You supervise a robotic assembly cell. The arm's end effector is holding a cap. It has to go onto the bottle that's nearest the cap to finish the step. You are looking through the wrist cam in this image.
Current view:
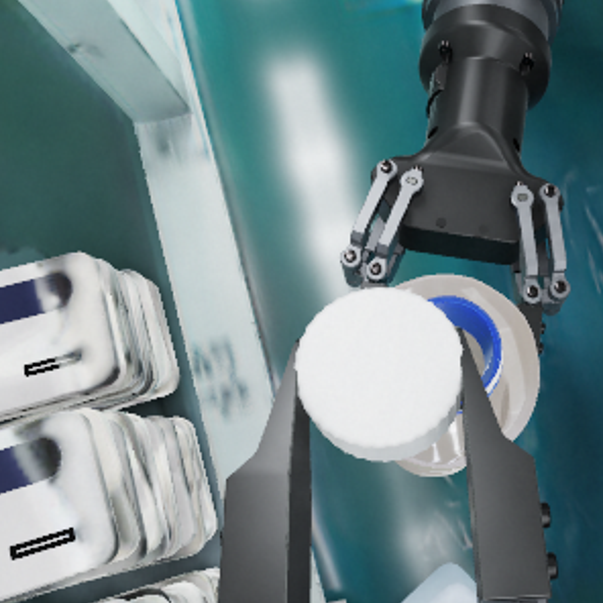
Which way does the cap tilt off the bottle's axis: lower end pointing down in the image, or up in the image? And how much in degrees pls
down, 8.3 deg
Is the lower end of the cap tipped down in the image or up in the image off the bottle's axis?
down
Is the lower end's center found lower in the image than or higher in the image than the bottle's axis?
lower
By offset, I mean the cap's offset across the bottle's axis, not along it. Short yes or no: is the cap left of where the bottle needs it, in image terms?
Yes
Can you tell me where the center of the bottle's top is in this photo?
(447, 346)
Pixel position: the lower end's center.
(385, 384)
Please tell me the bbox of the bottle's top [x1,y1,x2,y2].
[395, 295, 500, 398]
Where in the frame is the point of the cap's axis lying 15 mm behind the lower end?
(379, 363)
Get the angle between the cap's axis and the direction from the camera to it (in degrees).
18.3 deg
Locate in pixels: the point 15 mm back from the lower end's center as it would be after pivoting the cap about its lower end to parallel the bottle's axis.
(381, 373)
